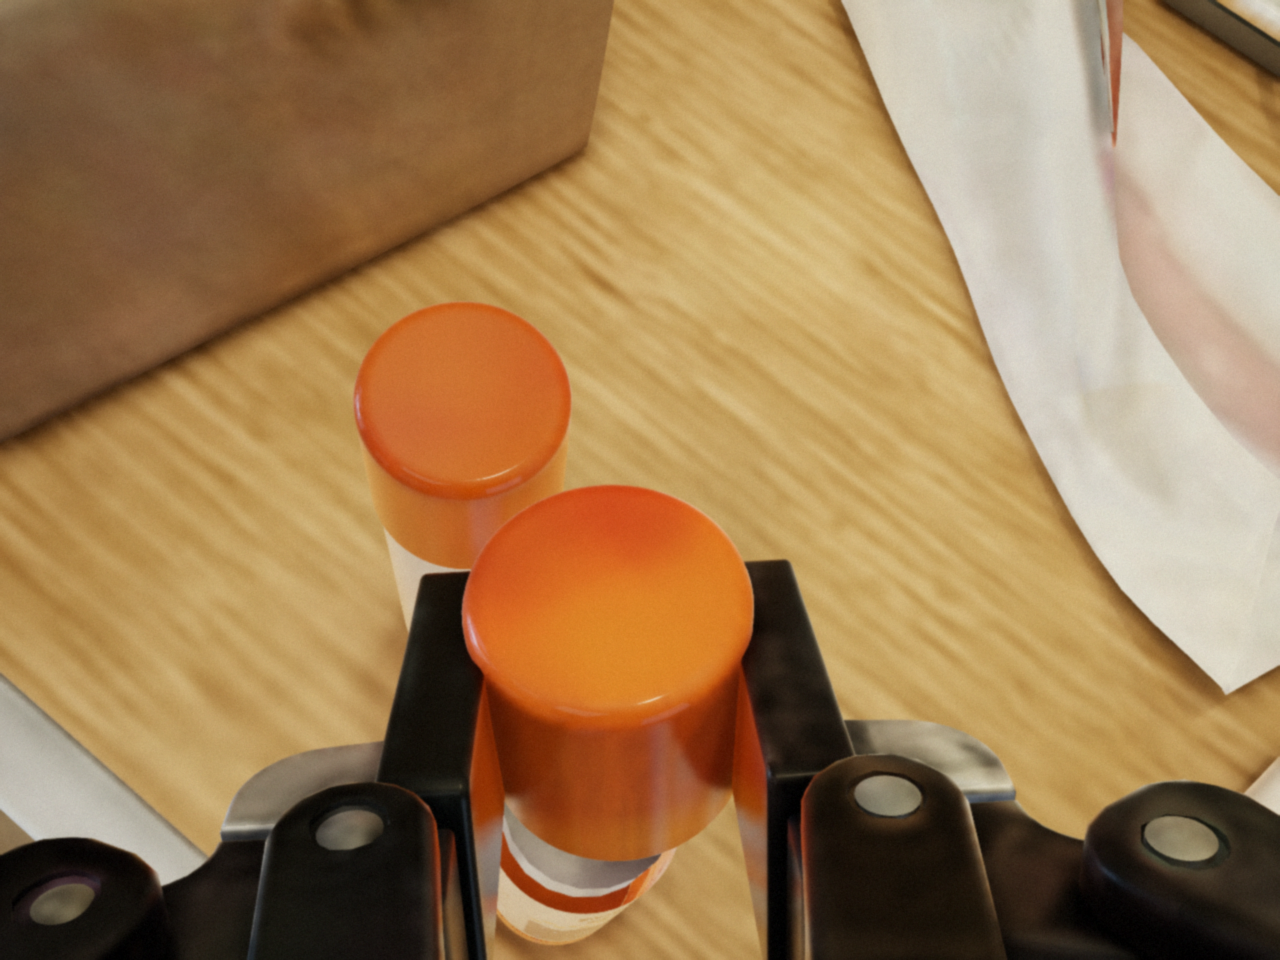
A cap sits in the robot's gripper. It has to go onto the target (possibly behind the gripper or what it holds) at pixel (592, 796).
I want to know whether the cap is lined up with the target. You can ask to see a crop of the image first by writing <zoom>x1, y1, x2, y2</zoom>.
<zoom>410, 530, 840, 960</zoom>
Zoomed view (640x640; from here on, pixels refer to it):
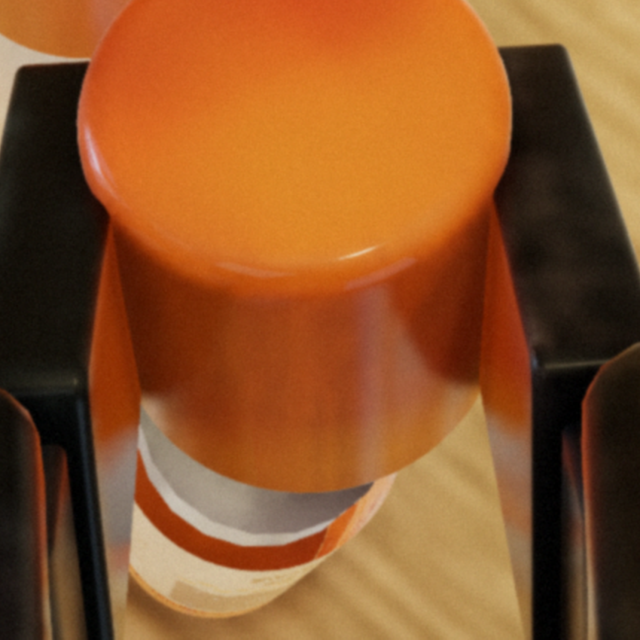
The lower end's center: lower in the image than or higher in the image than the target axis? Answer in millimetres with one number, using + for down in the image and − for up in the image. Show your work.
Lower end at (309, 315), target at (271, 397)
Gap along the axis ≈ 23.5 mm
Pushed straight on, it lands at (283, 370)
Its miss has a component of 27.1 px up in the image
Scale that way ≈ 12.59 px/mm
Offset = 27.1 / 12.59 = 2.2 mm
So: -2.2
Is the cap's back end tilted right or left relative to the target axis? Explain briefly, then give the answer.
Lower end at (309, 315)
20 mm back along its center line: (300, 161)
If it were straight, that would be at (338, 253)
The difference has a component of 36.5 px left
At about 16.13 px/mm, that's 36.5 / 16.13 = 2.3 mm
Its back end leans asin(2.3 / 20) = 7° that way, so its lower end points right
So: Left
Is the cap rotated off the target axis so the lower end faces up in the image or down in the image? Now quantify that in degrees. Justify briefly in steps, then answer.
Lower end at (309, 315)
20 mm back along its center line: (300, 161)
If it were straight, that would be at (338, 253)
The difference has a component of 95.5 px up in the image
At about 15.88 px/mm, that's 95.5 / 15.88 = 6.0 mm
Its back end leans asin(6.0 / 20) = 17° that way, so its lower end points down in the image
So: 17° down
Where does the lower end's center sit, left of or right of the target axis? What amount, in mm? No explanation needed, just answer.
0.9 mm right
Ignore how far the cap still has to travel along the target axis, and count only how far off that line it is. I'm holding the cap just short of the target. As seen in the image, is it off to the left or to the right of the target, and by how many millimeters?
To the right, 0.9 mm
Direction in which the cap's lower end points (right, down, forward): [0.01, 0.63, 0.78]
